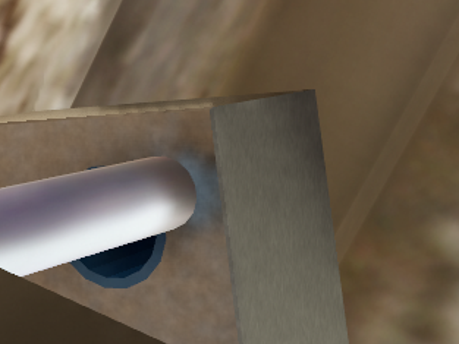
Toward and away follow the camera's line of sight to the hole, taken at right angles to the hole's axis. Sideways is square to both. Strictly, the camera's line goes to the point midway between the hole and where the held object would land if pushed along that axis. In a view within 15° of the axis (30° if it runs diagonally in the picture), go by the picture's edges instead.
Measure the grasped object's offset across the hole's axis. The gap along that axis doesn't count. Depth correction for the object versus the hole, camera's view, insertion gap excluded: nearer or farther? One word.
farther

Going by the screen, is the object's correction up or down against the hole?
The correction is down on the screen.

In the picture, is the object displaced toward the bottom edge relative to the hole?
No
